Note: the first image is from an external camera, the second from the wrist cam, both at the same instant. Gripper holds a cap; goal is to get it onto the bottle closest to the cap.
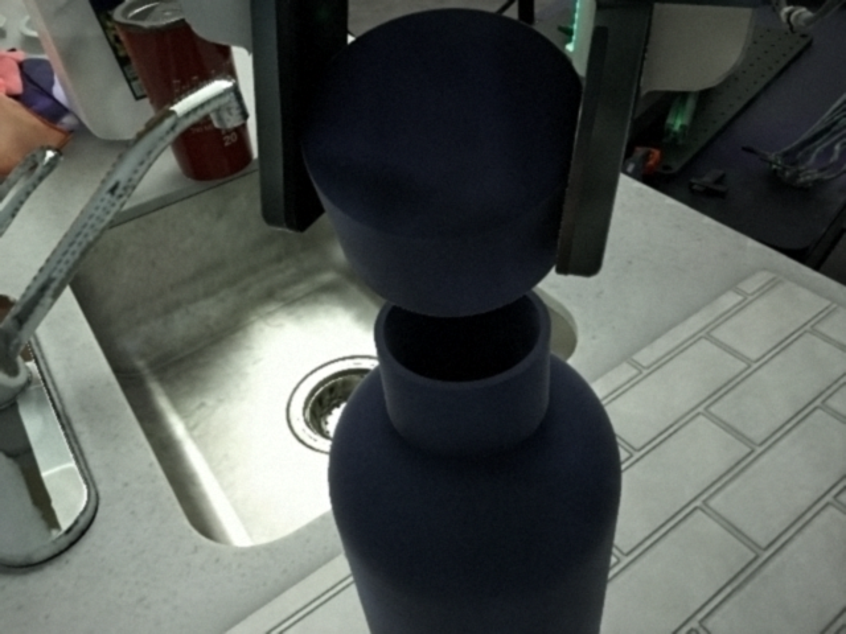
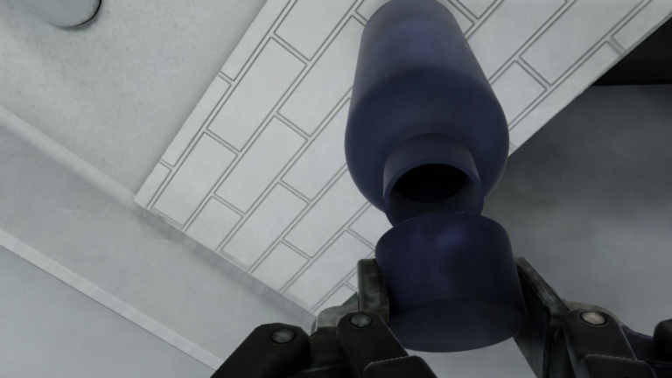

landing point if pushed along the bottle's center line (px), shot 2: (433, 201)
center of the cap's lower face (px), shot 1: (453, 212)
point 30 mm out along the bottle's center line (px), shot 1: (451, 200)
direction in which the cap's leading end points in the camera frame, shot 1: [0.11, 0.41, 0.90]
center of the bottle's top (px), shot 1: (461, 324)
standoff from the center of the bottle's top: 27.3 mm
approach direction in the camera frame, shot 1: [0.09, 0.74, 0.66]
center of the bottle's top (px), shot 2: (433, 202)
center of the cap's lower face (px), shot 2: (440, 246)
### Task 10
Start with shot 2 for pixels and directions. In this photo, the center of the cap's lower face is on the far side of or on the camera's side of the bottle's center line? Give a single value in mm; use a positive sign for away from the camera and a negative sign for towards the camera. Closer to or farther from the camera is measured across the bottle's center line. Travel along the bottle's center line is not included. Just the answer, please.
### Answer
-0.2
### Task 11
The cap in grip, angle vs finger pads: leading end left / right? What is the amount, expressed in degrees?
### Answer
0 degrees
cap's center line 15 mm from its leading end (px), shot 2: (446, 289)
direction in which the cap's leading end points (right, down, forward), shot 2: [-0.01, -0.80, 0.59]
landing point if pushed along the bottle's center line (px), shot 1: (462, 323)
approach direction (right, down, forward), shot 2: [0.08, -0.51, 0.86]
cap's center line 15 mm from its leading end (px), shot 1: (447, 161)
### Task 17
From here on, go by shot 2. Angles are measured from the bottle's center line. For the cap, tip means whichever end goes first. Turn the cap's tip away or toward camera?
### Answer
away
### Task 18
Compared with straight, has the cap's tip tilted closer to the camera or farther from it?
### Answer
Closer to the camera.
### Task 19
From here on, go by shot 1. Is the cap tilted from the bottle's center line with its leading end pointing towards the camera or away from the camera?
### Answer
away
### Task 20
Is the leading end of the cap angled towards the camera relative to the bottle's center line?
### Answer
no
